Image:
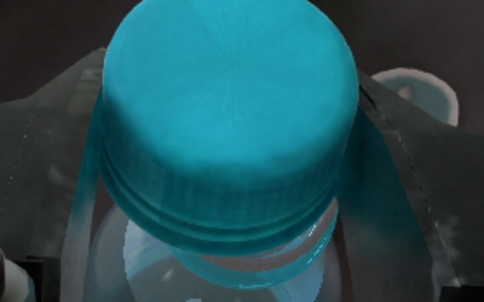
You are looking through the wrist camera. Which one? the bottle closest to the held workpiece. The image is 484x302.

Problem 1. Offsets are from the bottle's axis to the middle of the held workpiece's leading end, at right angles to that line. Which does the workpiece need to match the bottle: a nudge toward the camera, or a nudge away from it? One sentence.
It needs a nudge away from the camera.
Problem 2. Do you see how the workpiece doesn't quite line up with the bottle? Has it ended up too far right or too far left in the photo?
It's ended up too far left.
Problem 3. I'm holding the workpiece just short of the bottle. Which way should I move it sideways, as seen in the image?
Right.
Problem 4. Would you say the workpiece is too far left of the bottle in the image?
Yes
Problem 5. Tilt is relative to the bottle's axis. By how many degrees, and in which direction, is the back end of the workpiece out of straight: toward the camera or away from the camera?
14°, away from the camera
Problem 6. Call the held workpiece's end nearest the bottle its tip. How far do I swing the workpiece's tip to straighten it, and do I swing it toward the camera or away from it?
14°, away from the camera
